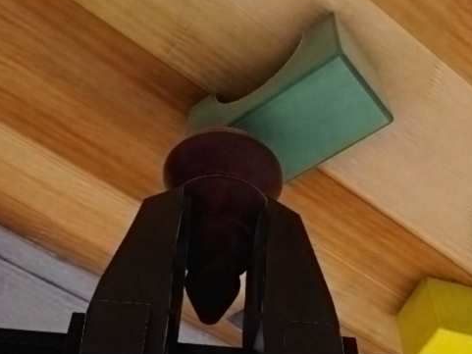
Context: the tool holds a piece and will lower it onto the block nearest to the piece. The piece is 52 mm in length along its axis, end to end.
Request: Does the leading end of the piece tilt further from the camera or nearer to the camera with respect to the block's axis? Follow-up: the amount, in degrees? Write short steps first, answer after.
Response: Leading end at (224, 163)
50 mm back along its center line: (209, 314)
If it were straight, that would be at (211, 298)
The difference has a component of 17.8 px further from the camera
At about 2.9 px/mm, that's 17.8 / 2.9 = 6.1 mm
Its rear end leans asin(6.1 / 50) = 7° that way, so its leading end points nearer to the camera
=> nearer, 7°

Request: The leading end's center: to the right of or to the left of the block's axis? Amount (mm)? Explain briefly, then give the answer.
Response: Leading end at (224, 163), block at (284, 139)
Gap along the axis ≈ 12.5 mm
Pushed straight on, it lands at (227, 139)
Its miss has a component of 57.4 px to the left
Scale that way ≈ 3.26 px/mm
Offset = 57.4 / 3.26 = 17.6 mm
=> left, 17.6 mm

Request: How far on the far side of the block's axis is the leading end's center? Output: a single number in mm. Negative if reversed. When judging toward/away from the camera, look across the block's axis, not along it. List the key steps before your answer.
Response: Leading end at (224, 163), block at (284, 139)
Gap along the axis ≈ 12.5 mm
Pushed straight on, it lands at (227, 139)
Its miss has a component of 1.1 px further from the camera
Scale that way ≈ 2.67 px/mm
Offset = 1.1 / 2.67 = 0.4 mm
=> 0.4
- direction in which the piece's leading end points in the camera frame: [0.04, -0.68, 0.73]
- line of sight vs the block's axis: 35°
